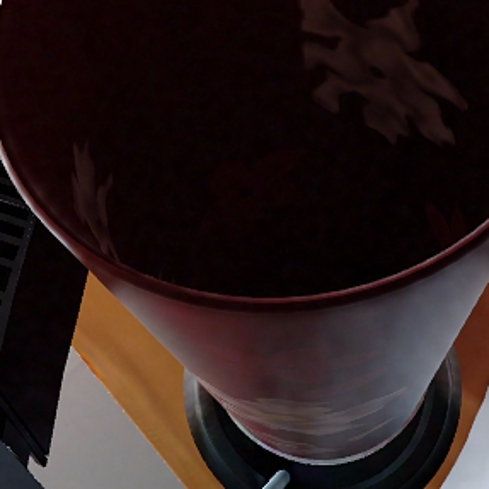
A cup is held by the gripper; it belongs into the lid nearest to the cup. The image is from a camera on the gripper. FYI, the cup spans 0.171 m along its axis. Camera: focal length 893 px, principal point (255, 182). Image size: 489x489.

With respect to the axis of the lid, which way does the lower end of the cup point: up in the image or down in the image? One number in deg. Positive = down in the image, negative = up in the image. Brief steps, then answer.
Lower end at (321, 358)
50 mm back along its center line: (314, 305)
If it were straight, that would be at (327, 324)
The difference has a component of 19.8 px up in the image
At about 3.83 px/mm, that's 19.8 / 3.83 = 5.2 mm
Its top leans asin(5.2 / 50) = 6° that way, so its lower end points down in the image
Answer: 6
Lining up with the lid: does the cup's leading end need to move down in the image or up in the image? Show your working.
Lower end at (321, 358), lid at (322, 378)
Gap along the axis ≈ 12.1 mm
Pushed straight in, it lands at (320, 365)
Its miss has a component of 13.0 px up in the image
Scale that way ≈ 3.15 px/mm
Offset = 13.0 / 3.15 = 4.1 mm
Answer: down
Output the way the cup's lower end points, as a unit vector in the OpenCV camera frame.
[0.10, 0.45, 0.89]
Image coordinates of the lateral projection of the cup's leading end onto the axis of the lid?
(323, 372)
